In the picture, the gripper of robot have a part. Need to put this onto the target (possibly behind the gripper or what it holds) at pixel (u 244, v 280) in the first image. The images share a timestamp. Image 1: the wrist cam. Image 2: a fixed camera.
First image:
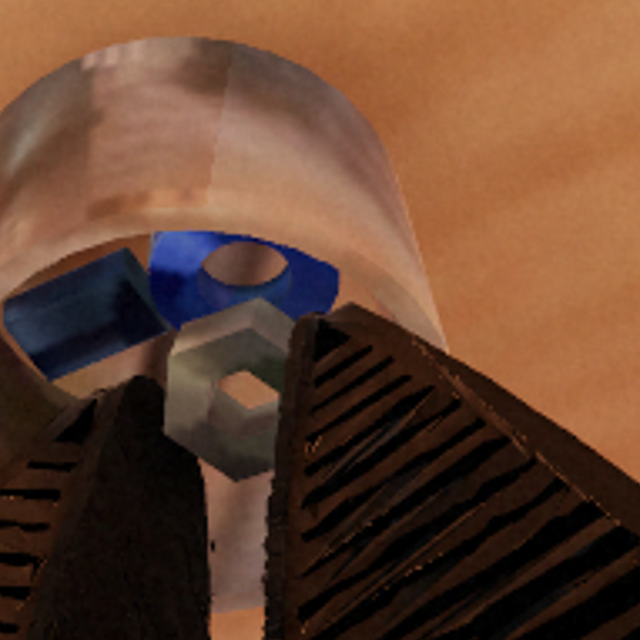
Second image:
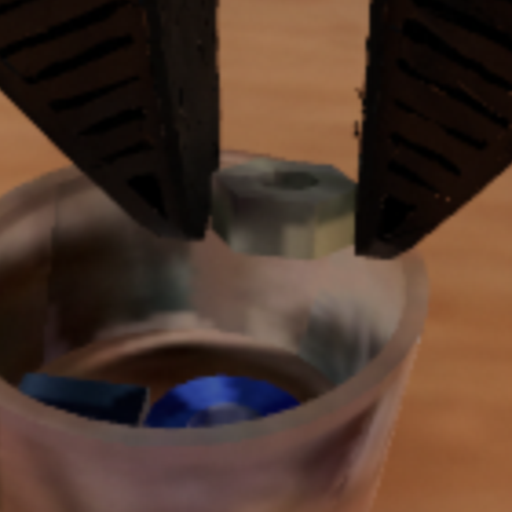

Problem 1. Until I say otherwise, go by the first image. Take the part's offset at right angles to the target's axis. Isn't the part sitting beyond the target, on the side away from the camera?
No
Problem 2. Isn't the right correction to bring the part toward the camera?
No
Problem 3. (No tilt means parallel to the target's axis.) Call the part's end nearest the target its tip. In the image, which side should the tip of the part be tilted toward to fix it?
Left
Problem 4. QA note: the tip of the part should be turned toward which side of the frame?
Left
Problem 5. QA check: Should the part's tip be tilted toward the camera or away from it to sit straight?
The tip should be tilted 14° toward the camera.
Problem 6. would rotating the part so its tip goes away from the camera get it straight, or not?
no
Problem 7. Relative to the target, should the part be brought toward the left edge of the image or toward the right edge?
It should be brought toward the left edge.
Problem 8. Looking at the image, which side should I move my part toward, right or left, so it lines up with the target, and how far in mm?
Left, 1 mm
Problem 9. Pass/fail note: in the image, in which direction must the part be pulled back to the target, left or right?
Left
